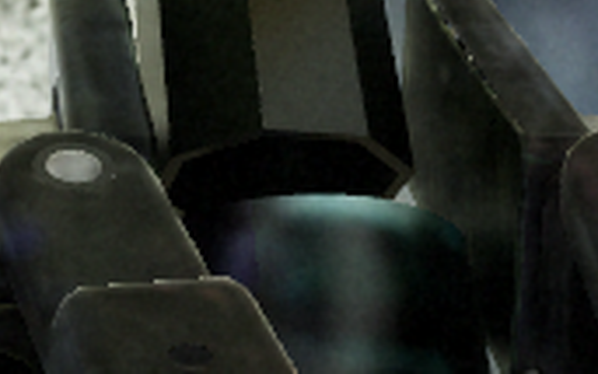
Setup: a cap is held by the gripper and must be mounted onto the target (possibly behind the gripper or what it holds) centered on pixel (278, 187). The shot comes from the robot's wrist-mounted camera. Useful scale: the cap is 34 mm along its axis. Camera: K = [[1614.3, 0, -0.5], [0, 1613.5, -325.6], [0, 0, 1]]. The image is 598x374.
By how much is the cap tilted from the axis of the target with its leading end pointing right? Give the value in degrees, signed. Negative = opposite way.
0
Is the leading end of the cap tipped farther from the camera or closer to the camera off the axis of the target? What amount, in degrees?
Closer, 1°
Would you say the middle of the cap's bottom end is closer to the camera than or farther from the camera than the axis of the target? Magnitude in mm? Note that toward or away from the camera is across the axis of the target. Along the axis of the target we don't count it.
Closer, 5.6 mm
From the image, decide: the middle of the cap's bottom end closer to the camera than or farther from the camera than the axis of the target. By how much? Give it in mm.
Closer, 5.6 mm
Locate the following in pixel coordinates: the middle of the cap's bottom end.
(293, 260)
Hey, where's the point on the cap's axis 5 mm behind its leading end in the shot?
(299, 316)
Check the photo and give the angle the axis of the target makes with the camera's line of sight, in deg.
67°
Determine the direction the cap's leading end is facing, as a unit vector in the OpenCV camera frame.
[0.00, -0.77, 0.64]
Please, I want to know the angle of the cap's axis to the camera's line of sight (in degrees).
71°
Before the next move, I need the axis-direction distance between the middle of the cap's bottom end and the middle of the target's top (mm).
9.4 mm
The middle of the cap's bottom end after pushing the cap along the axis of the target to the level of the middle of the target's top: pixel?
(280, 162)
